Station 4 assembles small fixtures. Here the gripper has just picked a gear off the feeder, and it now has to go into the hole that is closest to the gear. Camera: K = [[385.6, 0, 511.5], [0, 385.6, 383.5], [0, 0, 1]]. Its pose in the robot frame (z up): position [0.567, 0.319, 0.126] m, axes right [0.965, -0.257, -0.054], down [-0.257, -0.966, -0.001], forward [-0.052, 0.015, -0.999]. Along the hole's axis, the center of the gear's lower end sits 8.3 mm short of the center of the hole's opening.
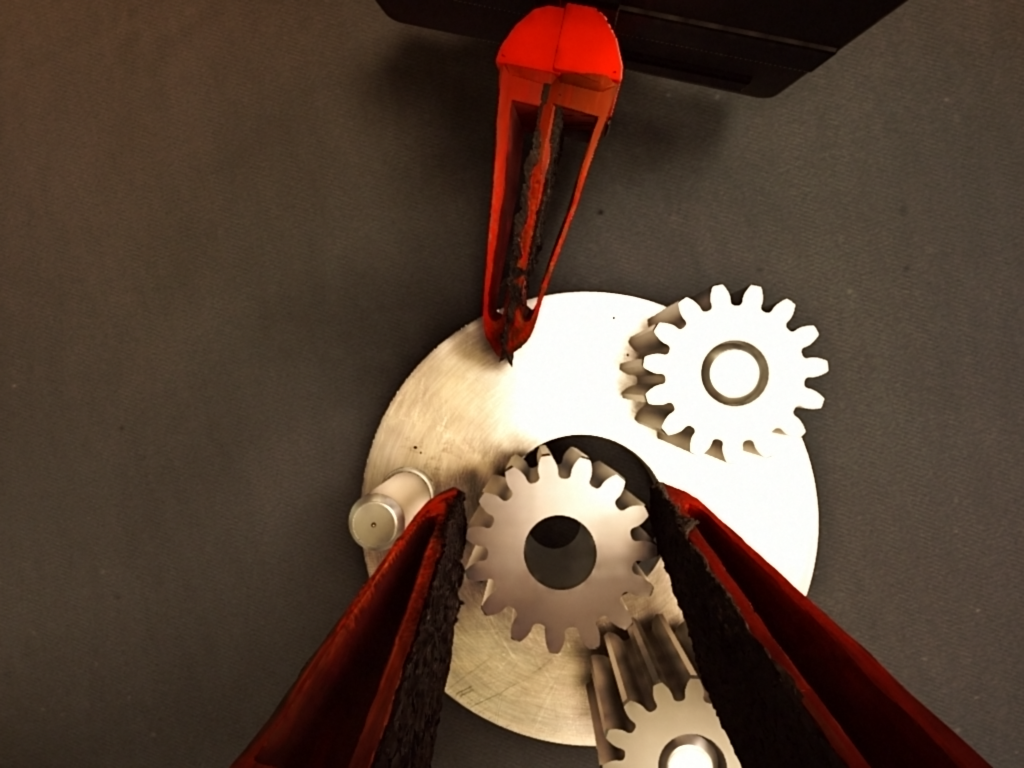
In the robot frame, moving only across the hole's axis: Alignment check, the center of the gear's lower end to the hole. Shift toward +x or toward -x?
+x

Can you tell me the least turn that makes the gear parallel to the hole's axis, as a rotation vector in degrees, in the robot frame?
[4, -1, 0]

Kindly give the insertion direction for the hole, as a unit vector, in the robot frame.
[0.00, 0.00, -1.00]

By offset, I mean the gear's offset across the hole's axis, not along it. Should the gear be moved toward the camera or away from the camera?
away from the camera

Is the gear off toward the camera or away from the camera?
toward the camera

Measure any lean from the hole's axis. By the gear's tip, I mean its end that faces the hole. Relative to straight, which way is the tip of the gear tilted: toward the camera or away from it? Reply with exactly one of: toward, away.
away

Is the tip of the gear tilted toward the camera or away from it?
away

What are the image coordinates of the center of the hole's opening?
[582, 518]

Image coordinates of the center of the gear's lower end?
[553, 520]

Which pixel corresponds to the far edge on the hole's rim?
[603, 600]

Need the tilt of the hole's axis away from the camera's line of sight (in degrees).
20°

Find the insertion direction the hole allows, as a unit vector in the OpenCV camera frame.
[0.05, 0.00, 1.00]

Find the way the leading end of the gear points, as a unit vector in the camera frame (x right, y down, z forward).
[0.05, 0.08, 1.00]

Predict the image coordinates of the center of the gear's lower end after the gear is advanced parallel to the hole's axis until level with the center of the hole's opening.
[552, 510]

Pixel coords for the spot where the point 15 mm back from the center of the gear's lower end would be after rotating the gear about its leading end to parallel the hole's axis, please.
[556, 542]
